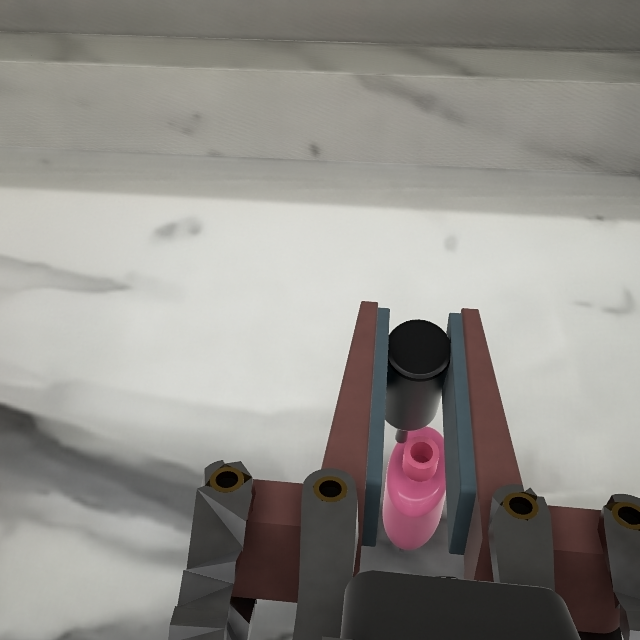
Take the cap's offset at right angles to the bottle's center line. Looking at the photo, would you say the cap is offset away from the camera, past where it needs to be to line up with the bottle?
Yes
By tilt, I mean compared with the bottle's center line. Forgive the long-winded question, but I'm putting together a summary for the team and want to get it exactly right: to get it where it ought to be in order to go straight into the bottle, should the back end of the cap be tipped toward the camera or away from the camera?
Away
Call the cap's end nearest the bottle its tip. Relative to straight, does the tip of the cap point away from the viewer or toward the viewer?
away
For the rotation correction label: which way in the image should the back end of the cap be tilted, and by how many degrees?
Left, 2°
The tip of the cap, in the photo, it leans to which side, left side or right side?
left
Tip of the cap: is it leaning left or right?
Left.
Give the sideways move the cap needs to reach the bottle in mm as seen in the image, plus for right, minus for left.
+7.0 mm
